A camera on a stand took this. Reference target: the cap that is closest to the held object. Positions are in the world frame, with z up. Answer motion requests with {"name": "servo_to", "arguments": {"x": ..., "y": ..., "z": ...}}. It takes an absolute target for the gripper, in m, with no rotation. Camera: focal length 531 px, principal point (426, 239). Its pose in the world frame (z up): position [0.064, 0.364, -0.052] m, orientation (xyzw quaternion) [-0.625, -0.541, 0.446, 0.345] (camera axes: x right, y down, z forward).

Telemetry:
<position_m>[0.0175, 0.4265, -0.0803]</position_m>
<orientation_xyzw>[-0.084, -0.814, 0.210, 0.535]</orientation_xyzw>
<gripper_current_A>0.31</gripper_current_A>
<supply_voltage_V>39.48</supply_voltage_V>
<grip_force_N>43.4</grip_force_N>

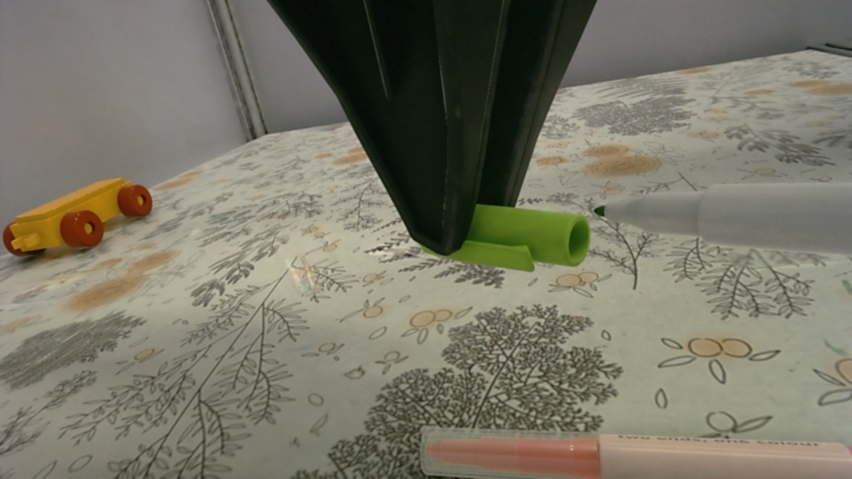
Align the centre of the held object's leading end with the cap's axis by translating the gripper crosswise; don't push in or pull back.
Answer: {"name": "servo_to", "arguments": {"x": 0.0190, "y": 0.4251, "z": -0.0865}}
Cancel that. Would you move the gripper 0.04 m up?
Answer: {"name": "servo_to", "arguments": {"x": 0.0175, "y": 0.4265, "z": -0.0403}}
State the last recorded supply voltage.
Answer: 39.48 V
